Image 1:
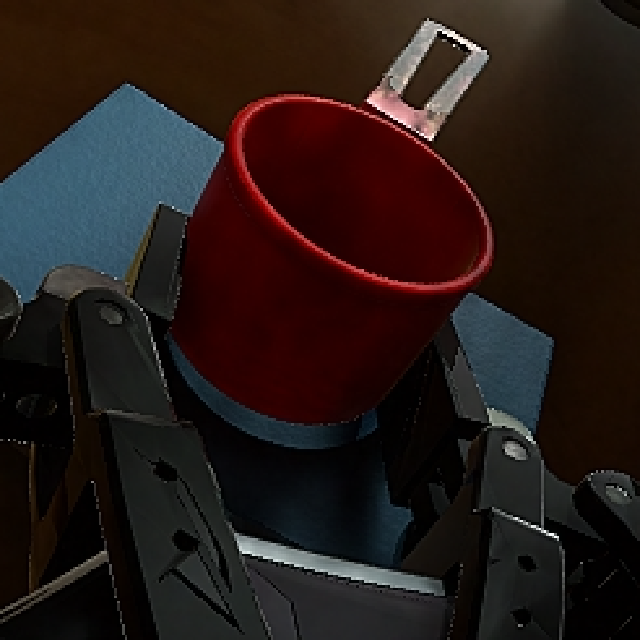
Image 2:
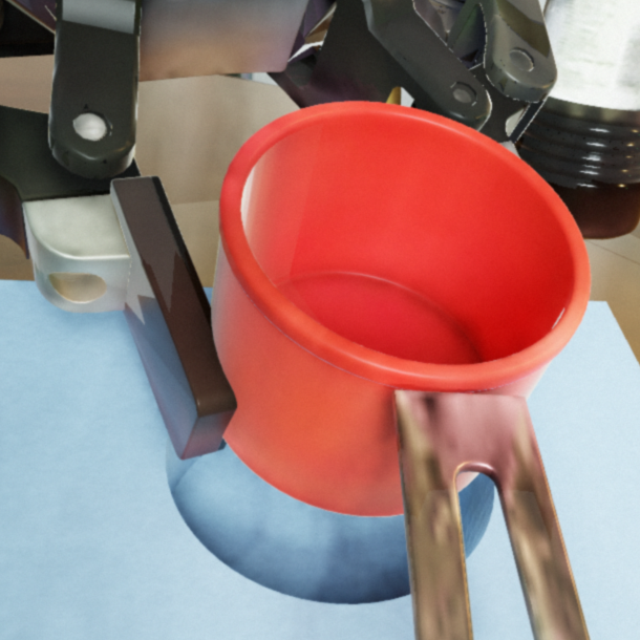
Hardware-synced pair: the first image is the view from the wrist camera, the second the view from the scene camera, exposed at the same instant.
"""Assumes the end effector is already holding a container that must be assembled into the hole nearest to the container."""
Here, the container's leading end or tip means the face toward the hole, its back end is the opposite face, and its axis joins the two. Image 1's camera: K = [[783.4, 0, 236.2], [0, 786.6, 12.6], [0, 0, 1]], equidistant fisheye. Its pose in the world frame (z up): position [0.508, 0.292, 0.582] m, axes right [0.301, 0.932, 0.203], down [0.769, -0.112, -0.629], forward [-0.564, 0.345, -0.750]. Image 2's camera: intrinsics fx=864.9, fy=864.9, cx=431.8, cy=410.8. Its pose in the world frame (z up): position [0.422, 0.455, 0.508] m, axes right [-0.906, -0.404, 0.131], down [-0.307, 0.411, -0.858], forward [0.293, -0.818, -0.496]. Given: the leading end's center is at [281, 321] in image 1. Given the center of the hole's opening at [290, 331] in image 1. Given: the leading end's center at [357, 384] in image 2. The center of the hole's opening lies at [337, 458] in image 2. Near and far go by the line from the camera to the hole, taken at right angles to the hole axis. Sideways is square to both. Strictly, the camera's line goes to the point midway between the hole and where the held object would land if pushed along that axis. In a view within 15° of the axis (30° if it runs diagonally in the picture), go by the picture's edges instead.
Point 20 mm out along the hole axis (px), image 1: [329, 276]
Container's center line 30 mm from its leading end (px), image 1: [351, 210]
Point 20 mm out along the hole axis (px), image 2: [358, 373]
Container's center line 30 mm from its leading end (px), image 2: [404, 257]
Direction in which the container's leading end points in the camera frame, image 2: [-0.28, 0.55, 0.78]
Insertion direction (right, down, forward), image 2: [-0.24, 0.67, 0.71]
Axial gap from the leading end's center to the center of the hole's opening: 10 mm
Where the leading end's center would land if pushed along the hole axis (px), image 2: [347, 424]
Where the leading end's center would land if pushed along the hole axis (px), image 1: [263, 347]
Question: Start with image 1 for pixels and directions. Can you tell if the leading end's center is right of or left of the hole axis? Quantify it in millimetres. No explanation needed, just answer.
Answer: Left, 3 mm
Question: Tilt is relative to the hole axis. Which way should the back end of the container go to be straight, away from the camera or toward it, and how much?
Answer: Toward the camera, 8 degrees.
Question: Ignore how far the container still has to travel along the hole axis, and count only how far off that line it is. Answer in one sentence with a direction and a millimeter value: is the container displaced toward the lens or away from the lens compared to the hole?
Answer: It is displaced 8 mm toward the lens.
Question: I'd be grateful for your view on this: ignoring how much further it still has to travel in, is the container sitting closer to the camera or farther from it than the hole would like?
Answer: closer
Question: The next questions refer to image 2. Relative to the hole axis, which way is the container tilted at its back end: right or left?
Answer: Right
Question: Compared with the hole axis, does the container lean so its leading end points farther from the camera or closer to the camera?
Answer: Farther
